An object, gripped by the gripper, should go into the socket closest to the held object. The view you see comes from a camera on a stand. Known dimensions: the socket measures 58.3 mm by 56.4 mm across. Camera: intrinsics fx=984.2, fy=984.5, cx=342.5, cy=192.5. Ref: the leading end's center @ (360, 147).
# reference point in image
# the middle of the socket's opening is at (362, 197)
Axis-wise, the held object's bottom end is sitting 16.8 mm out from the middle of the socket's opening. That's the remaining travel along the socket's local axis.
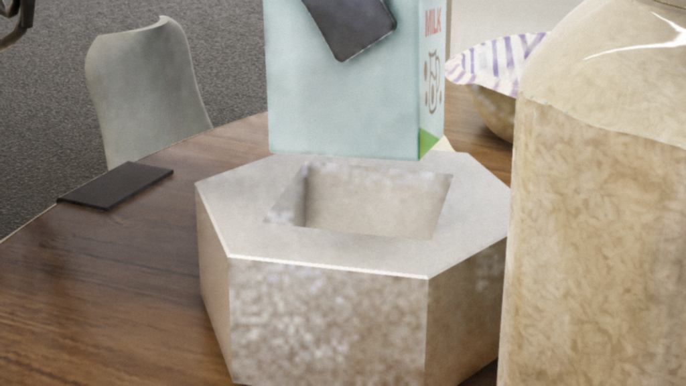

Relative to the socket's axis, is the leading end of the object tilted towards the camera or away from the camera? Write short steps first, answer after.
If it were straight, the object would be seen about 70° from end-on
It's seen about 80° from end-on
Its tail end leans 80 - 70 = 10° away from the camera, so its leading end points towards the camera
So: Towards
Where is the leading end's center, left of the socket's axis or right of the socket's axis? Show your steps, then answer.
Leading end at (360, 147), socket at (362, 197)
Gap along the axis ≈ 16.8 mm
Pushed straight in, it lands at (359, 192)
Its miss has a component of 3.0 px left
Scale that way ≈ 2.87 px/mm
Offset = 3.0 / 2.87 = 1.0 mm
So: Left
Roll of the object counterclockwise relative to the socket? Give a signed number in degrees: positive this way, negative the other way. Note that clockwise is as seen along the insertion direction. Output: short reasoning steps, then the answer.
Across its leading end, its midline runs from (290, 144) to (432, 150)
Matched to the socket, that would run from (290, 145) to (432, 149)
So it's rolled about 1° clockwise
So: -1
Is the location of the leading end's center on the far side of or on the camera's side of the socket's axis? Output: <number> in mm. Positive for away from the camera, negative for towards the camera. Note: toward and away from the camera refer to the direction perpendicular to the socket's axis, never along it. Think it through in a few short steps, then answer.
Leading end at (360, 147), socket at (362, 197)
Gap along the axis ≈ 16.8 mm
Pushed straight in, it lands at (359, 192)
Its miss has a component of 5.0 px away from the camera
Scale that way ≈ 1.13 px/mm
Offset = 5.0 / 1.13 = 4.4 mm
So: 4.4
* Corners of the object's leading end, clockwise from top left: (267, 158), (311, 133), (444, 137), (419, 164)
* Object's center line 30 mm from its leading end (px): (359, 59)
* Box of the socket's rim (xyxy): [259, 160, 453, 241]
